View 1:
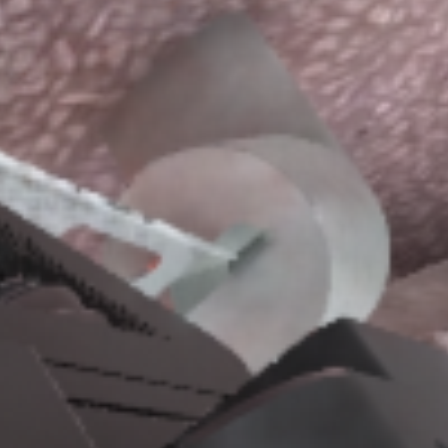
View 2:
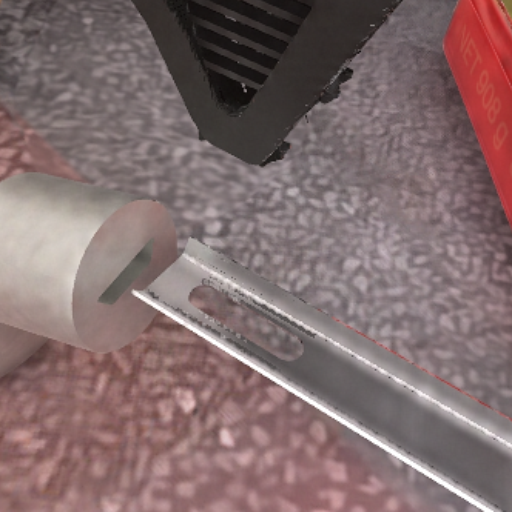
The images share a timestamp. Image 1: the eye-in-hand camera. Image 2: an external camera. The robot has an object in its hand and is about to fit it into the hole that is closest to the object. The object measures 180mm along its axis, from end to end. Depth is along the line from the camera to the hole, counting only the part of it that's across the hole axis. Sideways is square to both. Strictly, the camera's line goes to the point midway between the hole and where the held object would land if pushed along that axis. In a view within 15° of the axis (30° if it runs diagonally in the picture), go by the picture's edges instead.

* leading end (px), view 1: (179, 288)
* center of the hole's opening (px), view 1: (213, 265)
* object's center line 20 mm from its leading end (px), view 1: (127, 269)
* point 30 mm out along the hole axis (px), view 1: (143, 288)
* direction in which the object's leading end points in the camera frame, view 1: [0.52, 0.28, 0.81]
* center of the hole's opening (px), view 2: (129, 274)
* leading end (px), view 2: (163, 268)
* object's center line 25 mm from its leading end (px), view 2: (242, 315)
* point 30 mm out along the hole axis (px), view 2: (233, 303)
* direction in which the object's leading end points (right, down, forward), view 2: [-0.87, -0.42, 0.27]
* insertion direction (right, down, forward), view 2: [-0.94, -0.17, 0.30]
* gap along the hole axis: 6.9 mm
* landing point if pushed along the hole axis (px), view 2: (140, 262)
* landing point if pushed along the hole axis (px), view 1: (194, 283)
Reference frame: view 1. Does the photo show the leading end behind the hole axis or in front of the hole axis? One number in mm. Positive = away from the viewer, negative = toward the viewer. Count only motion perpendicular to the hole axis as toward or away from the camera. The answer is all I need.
4.1
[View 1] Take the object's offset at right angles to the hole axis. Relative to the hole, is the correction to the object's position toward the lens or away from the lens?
Toward the lens
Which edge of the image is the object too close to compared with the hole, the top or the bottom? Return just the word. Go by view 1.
bottom
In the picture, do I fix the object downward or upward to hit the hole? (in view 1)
Fix it upward in the picture.
